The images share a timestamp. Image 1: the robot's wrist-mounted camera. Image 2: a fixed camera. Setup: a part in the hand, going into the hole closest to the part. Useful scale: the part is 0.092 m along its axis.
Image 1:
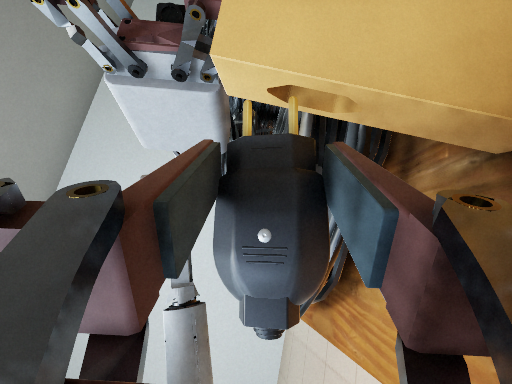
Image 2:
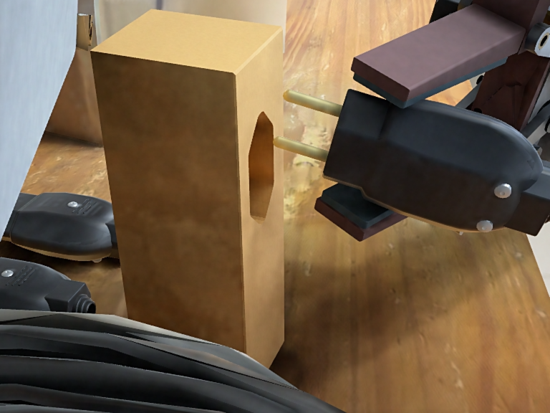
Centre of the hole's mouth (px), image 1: (314,100)
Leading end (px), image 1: (269,98)
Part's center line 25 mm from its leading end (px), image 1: (269,157)
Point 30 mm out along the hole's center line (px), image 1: (297,169)
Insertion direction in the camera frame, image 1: [0.23, -0.97, -0.01]
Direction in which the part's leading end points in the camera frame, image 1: [0.01, -0.99, 0.13]
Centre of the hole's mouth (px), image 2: (261,170)
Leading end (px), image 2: (278,117)
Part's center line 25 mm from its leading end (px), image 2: (354,141)
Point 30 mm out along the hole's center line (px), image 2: (350,187)
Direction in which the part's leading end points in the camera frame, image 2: [-0.95, -0.30, 0.07]
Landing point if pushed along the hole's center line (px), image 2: (264,115)
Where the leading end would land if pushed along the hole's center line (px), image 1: (272,87)
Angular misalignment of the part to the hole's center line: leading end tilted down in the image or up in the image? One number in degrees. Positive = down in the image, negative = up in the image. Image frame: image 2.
-7
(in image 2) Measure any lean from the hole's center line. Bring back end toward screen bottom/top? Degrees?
Toward screen top, 7°
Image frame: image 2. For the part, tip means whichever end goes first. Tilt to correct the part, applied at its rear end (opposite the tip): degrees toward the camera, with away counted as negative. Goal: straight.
13°
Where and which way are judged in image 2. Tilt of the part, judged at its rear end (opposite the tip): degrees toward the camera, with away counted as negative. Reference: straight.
-13°
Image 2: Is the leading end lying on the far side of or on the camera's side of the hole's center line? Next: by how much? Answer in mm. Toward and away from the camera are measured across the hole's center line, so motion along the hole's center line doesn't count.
6.3 mm to the camera's side
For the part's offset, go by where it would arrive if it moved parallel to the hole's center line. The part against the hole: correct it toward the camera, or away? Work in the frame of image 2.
away
